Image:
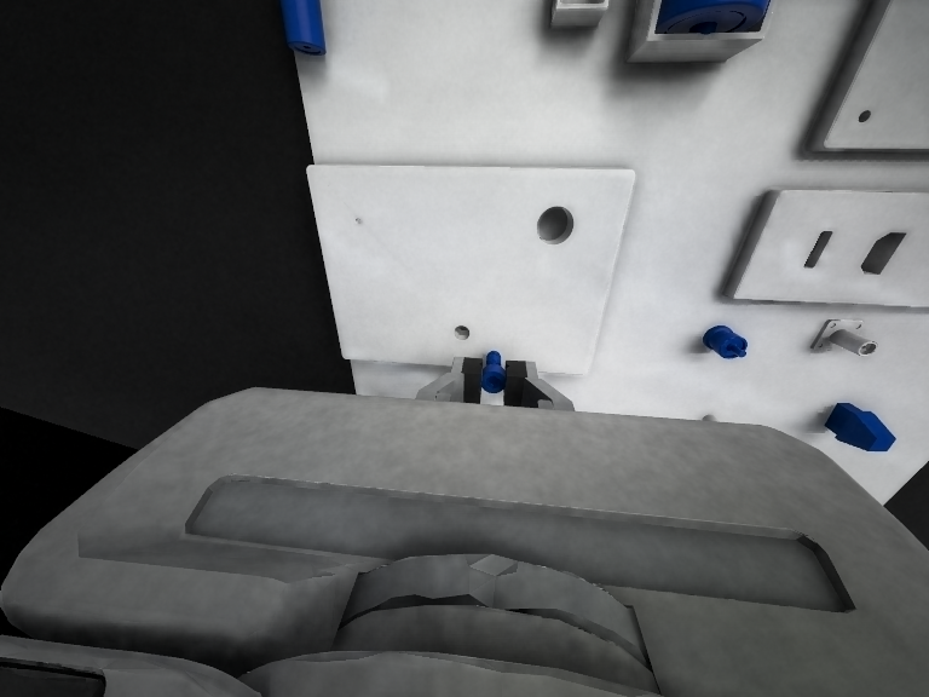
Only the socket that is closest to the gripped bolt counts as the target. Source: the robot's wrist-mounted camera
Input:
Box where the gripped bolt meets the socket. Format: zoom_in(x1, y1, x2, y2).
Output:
zoom_in(440, 300, 570, 430)
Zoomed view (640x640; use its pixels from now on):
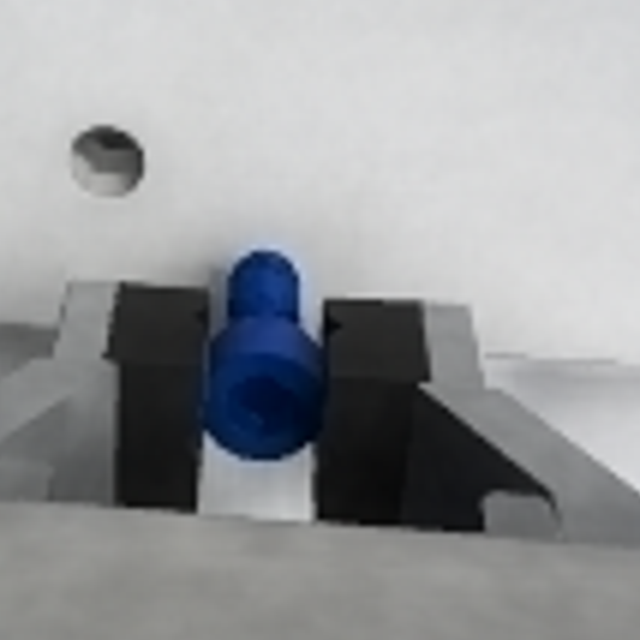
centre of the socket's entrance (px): (105, 164)
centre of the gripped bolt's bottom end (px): (264, 282)
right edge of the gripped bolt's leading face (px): (300, 287)
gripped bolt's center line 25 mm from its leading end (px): (262, 392)
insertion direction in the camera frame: [0.10, -0.46, 0.88]
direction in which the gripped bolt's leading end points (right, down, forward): [0.10, -0.41, 0.91]
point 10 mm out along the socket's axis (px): (95, 202)
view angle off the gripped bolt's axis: 26°
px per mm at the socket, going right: 8.6
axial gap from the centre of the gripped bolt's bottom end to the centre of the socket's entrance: 6.0 mm
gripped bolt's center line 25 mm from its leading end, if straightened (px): (260, 403)
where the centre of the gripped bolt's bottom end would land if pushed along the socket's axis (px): (265, 257)
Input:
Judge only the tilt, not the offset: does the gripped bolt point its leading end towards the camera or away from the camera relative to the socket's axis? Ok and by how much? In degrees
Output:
away, 3°
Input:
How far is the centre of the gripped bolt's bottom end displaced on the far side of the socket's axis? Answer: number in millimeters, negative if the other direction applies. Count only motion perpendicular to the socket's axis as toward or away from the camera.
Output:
9.3
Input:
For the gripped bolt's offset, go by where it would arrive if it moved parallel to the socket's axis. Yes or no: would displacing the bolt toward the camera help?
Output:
Yes
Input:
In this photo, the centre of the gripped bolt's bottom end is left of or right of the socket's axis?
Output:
right
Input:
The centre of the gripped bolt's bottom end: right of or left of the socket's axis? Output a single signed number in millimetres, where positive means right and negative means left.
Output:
20.1
